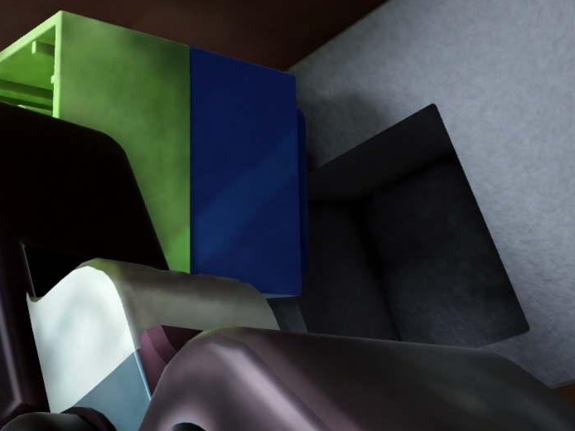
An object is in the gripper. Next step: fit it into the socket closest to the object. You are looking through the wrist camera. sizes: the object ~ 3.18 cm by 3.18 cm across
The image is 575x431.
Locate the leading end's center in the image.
(248, 202)
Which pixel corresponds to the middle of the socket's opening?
(379, 255)
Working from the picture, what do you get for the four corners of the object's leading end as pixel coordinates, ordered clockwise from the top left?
(196, 138), (306, 101), (311, 280), (197, 291)
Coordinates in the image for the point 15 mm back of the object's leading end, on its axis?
(172, 190)
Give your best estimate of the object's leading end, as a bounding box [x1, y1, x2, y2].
[196, 101, 311, 291]
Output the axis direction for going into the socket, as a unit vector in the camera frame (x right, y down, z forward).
[0.73, 0.03, 0.68]
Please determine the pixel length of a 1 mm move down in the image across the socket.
6.9
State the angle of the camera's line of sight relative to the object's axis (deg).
49°
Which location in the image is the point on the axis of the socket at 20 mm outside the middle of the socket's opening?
(295, 258)
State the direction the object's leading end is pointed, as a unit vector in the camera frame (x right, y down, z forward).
[0.82, 0.12, 0.56]
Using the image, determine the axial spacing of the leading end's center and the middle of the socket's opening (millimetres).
5.7 mm
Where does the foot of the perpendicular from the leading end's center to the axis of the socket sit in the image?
(357, 256)
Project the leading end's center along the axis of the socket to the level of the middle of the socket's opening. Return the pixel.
(271, 203)
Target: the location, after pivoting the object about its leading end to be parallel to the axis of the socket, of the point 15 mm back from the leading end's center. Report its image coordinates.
(181, 199)
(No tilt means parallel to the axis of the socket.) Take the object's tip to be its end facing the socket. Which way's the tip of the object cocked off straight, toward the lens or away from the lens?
Toward
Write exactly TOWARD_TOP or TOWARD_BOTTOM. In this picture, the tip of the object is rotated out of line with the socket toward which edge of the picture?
TOWARD_BOTTOM
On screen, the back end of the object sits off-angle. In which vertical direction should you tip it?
Down
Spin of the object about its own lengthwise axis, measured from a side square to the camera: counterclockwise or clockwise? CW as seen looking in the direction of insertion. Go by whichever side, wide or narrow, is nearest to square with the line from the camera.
counterclockwise
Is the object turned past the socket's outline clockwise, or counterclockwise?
clockwise
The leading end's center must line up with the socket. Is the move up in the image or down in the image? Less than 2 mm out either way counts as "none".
down
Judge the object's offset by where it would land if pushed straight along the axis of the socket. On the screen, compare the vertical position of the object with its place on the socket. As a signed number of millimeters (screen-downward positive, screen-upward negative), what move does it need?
+7.9 mm
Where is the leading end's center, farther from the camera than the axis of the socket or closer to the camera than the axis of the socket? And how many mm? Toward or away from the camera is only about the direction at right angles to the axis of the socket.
farther, 20.1 mm
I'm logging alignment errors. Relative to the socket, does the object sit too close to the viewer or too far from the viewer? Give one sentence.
It sits too far from the viewer.
